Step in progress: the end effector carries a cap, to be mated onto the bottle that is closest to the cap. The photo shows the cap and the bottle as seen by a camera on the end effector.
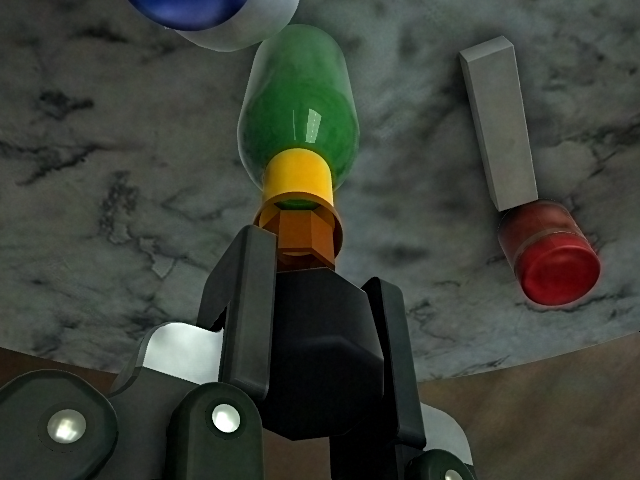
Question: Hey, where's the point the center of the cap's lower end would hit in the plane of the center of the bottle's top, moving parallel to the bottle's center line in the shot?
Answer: (305, 237)
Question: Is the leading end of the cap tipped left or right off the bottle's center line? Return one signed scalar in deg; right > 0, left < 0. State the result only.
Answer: -4
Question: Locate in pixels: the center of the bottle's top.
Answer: (296, 279)
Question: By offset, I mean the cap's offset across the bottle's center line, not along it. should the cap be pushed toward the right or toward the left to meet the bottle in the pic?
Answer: toward the left
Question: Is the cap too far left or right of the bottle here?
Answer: right
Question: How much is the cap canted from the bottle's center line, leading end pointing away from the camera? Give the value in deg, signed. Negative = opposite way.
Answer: 1
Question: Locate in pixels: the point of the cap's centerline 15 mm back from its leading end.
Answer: (311, 369)
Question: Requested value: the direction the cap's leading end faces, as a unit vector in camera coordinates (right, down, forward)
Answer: [-0.09, -0.55, 0.83]
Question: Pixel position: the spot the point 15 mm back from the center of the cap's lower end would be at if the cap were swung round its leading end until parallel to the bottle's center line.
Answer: (305, 370)
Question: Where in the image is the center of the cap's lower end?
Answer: (305, 314)
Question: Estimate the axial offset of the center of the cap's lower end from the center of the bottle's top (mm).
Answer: 28
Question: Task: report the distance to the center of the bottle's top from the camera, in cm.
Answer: 14.3 cm
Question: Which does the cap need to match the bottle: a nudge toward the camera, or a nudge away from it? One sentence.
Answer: It needs a nudge away from the camera.
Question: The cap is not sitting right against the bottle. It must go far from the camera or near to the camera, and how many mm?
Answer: Far from the camera, by 14 mm.
